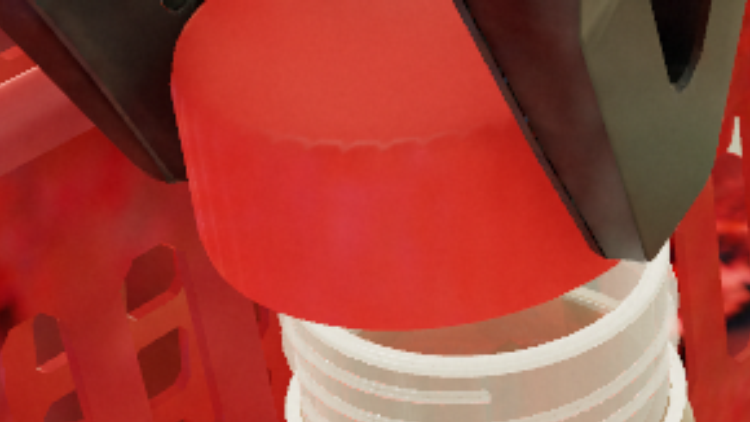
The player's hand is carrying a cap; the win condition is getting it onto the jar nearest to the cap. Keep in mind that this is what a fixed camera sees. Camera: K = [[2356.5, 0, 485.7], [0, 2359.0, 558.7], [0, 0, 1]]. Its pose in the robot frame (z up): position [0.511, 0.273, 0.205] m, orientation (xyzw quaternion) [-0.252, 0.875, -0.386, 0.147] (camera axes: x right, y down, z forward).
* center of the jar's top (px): (474, 248)
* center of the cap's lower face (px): (438, 189)
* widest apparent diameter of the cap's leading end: 485 px
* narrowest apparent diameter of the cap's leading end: 258 px
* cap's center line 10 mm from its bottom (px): (422, 89)
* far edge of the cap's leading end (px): (429, 69)
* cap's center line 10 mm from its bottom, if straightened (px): (429, 89)
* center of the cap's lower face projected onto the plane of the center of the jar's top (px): (441, 226)
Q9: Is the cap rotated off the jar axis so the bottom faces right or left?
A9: right
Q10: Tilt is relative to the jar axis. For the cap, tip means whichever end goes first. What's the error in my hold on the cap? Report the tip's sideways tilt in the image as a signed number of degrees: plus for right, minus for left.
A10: 3.6°
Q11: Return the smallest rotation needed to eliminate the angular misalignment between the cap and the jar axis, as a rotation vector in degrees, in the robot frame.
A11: [2, -3, 0]
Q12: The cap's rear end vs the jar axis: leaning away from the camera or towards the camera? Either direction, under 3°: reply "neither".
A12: neither
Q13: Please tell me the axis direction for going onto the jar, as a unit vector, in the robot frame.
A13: [0.00, 0.00, -1.00]
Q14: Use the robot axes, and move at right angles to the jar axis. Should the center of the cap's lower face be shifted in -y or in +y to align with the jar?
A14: +y
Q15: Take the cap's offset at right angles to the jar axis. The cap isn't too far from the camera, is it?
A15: Yes, it is.
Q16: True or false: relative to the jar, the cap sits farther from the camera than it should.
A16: True
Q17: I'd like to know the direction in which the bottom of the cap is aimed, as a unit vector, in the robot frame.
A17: [-0.06, -0.03, -1.00]
